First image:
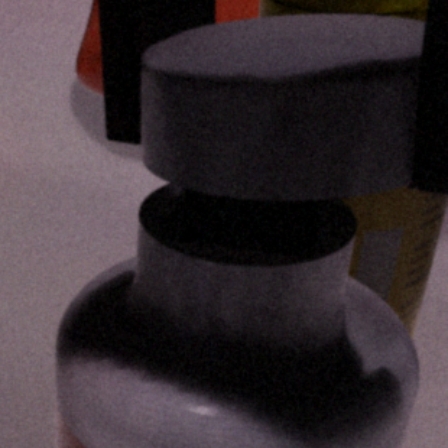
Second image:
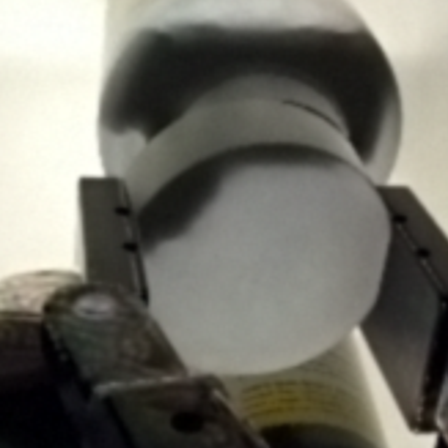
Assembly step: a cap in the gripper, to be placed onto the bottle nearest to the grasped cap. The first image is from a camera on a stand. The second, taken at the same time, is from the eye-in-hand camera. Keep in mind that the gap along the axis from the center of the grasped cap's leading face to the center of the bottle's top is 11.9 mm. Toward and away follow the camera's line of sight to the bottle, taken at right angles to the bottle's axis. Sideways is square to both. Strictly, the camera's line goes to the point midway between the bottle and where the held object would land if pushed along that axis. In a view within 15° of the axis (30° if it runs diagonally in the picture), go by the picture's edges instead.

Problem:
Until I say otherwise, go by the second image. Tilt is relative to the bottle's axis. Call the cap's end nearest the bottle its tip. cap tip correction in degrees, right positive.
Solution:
4.0
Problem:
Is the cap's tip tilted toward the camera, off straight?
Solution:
Yes.
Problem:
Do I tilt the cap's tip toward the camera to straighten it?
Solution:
No.
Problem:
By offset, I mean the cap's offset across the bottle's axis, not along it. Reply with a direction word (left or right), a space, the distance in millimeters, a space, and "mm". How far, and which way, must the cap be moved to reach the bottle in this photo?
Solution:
right 4.6 mm
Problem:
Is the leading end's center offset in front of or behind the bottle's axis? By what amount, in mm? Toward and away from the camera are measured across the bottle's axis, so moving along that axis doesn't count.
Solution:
in front, 2.1 mm
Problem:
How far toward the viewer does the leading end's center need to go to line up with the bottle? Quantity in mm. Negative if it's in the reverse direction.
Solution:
-2.1
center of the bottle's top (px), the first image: (244, 215)
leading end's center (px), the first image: (286, 149)
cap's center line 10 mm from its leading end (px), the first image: (291, 77)
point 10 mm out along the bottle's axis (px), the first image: (252, 153)
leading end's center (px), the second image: (242, 217)
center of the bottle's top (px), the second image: (266, 188)
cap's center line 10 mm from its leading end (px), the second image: (254, 251)
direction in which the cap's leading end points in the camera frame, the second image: [-0.03, -0.33, 0.94]
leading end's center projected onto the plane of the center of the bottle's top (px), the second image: (235, 183)
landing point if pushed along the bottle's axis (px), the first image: (274, 225)
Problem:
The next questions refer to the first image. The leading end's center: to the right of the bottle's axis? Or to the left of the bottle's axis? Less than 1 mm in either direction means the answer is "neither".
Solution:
right
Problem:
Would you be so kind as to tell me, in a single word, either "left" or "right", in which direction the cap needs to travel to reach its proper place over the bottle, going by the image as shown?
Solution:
left
